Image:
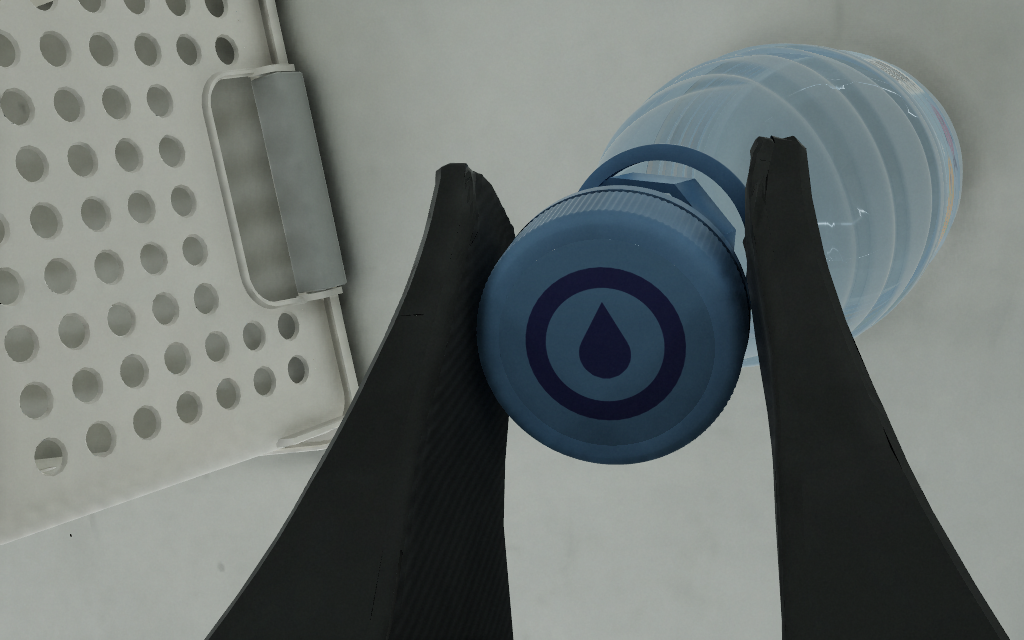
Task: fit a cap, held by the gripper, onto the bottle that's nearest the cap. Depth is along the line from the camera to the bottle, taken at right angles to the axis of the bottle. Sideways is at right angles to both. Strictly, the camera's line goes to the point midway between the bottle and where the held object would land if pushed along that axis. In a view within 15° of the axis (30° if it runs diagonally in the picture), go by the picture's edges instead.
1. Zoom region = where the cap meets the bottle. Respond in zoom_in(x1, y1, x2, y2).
zoom_in(424, 20, 1024, 620)
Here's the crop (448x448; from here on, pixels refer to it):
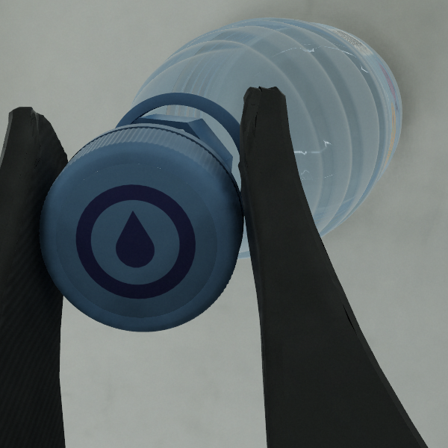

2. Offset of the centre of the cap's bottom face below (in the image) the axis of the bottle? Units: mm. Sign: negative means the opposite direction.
5.2

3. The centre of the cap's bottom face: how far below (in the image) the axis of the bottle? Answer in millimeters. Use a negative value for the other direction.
5.2

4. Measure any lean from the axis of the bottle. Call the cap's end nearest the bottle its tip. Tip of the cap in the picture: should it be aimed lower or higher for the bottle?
lower

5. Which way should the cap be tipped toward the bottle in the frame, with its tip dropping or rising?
dropping

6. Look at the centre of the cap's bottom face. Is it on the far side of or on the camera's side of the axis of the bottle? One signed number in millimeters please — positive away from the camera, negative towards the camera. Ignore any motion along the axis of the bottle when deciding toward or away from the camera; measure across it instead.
-5.9

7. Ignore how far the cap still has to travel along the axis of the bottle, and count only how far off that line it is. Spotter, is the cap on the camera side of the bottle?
Yes

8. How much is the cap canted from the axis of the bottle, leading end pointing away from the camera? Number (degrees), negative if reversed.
9

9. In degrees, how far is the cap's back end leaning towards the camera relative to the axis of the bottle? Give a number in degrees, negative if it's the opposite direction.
9

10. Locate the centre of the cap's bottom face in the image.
(147, 216)

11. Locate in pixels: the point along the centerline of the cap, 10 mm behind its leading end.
(138, 235)

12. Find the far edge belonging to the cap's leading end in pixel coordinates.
(67, 255)

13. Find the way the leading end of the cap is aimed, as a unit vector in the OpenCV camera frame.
[0.23, -0.30, 0.92]

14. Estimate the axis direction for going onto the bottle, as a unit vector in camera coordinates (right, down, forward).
[0.44, -0.19, 0.88]

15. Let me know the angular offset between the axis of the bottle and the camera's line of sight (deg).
22

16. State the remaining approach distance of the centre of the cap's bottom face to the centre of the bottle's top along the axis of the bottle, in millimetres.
25.8 mm

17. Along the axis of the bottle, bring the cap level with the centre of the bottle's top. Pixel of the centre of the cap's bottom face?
(194, 192)
